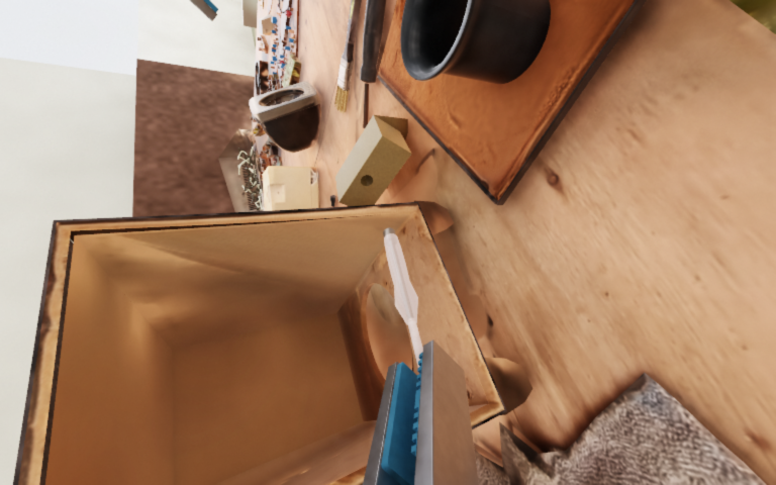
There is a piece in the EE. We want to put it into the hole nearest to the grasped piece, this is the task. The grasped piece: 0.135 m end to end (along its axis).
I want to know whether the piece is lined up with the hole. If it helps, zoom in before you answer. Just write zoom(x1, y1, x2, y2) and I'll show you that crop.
zoom(320, 150, 450, 280)
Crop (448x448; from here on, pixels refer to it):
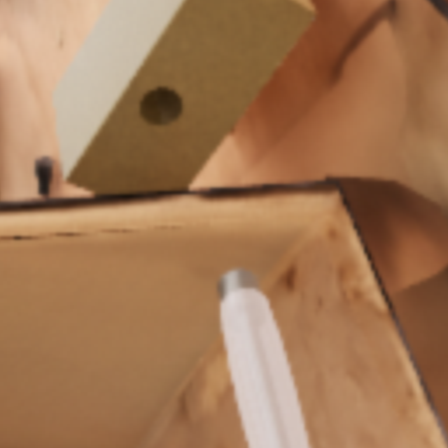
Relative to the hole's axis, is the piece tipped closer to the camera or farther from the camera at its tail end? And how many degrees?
Closer, 2°
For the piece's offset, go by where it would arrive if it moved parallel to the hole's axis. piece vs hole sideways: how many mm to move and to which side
5.8 mm, left
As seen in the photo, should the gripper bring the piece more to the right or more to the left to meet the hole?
It should bring it more to the left.
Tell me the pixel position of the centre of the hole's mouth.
[161, 107]
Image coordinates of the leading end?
[237, 284]
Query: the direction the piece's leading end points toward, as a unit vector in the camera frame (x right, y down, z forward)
[-0.16, -0.65, 0.74]
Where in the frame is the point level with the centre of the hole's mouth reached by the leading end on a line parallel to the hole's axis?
[183, 101]
